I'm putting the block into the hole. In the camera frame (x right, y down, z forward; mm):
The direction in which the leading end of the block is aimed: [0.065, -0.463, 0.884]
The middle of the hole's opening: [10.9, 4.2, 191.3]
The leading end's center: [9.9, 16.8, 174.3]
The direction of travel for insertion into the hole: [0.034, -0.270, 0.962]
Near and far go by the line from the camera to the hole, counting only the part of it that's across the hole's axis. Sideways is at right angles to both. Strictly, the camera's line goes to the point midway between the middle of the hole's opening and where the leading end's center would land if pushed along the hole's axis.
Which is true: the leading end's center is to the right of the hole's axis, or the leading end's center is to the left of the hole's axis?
left

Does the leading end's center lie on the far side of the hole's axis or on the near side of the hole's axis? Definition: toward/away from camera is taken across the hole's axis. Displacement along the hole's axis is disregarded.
far side

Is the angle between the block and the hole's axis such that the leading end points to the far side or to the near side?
near side

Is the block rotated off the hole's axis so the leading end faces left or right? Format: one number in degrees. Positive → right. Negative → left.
3
